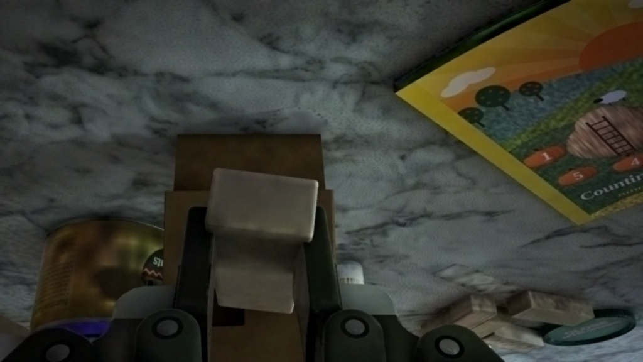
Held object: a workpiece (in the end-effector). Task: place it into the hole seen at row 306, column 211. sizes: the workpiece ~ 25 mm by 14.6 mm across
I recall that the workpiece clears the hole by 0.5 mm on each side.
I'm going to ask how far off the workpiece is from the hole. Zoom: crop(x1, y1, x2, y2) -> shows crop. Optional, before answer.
crop(100, 102, 360, 362)
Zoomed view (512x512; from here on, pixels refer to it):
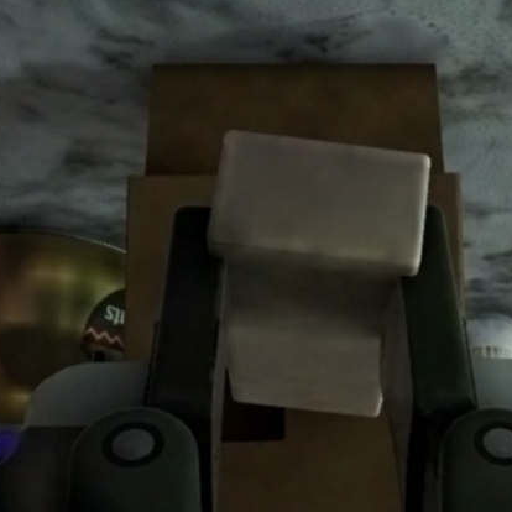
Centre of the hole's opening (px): (218, 402)
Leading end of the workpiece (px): (310, 369)
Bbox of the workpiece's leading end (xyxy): [231, 320, 387, 418]
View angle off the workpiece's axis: 16°
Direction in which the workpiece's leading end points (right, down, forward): [-0.11, 0.43, 0.90]
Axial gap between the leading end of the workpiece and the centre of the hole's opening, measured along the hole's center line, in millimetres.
Hard to tell when looking along the axis: about 17 to 44 mm. A side view would help.
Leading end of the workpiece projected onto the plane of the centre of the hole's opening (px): (309, 383)
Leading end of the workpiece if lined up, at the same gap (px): (204, 390)
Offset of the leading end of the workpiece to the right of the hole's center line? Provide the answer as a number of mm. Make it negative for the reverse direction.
18
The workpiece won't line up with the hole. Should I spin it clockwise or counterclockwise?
Spin it 8° counterclockwise.
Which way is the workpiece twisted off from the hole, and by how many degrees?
Clockwise, 8°
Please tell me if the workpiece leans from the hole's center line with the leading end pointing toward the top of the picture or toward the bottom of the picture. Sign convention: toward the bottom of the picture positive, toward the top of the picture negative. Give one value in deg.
11
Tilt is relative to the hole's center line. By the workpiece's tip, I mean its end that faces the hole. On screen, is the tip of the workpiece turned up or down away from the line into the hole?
down
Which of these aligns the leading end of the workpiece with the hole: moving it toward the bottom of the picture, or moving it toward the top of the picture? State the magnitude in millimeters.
Down, 4 mm
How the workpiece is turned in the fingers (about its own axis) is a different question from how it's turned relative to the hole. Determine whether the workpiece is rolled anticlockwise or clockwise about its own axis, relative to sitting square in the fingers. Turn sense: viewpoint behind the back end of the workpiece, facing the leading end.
Clockwise
